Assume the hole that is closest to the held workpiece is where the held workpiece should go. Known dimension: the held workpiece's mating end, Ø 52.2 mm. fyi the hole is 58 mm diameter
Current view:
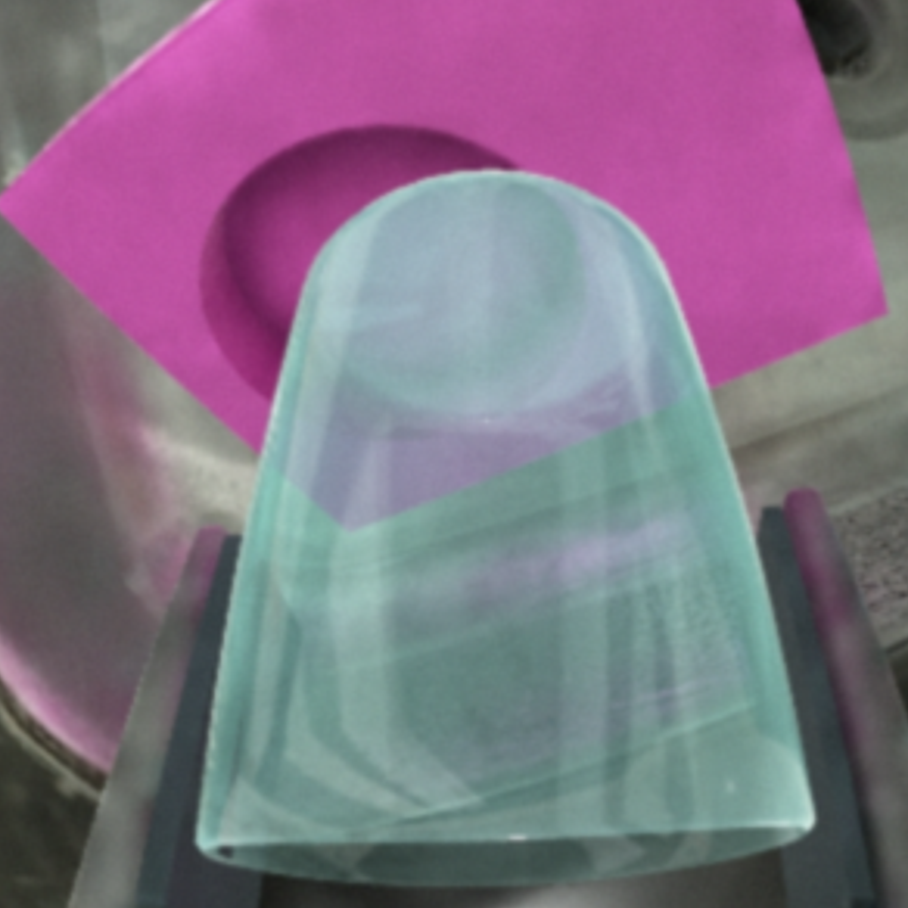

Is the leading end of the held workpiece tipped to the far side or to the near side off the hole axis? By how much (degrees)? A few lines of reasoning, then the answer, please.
If it were straight, the held workpiece would be seen about 37° from end-on
It's seen about 45° from end-on
Its rear end leans 45 - 37 = 8° to the far side, so its leading end points to the near side
Answer: Near side, 8°

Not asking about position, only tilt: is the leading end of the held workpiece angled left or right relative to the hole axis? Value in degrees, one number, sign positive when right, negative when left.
-1

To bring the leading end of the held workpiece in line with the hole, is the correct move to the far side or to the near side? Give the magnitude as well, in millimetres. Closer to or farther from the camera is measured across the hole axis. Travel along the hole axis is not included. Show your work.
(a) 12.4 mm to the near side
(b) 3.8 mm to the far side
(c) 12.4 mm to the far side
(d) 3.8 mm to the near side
Leading end at [486, 313], hole at [390, 306]
Gap along the axis ≈ 6.2 mm
Pushed straight in, it lands at [485, 288]
Its miss has a component of 20.8 px to the near side
Scale that way ≈ 5.5 px/mm
Offset = 20.8 / 5.5 = 3.8 mm
Answer: b
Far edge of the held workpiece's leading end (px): [475, 422]
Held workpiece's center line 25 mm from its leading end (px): [492, 462]
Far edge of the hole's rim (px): [393, 441]
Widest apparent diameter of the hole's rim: 388 px
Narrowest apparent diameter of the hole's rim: 313 px
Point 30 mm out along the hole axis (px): [374, 456]
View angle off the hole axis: 37°
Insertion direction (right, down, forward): [0.00, -0.71, 0.70]
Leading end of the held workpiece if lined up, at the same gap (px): [387, 332]
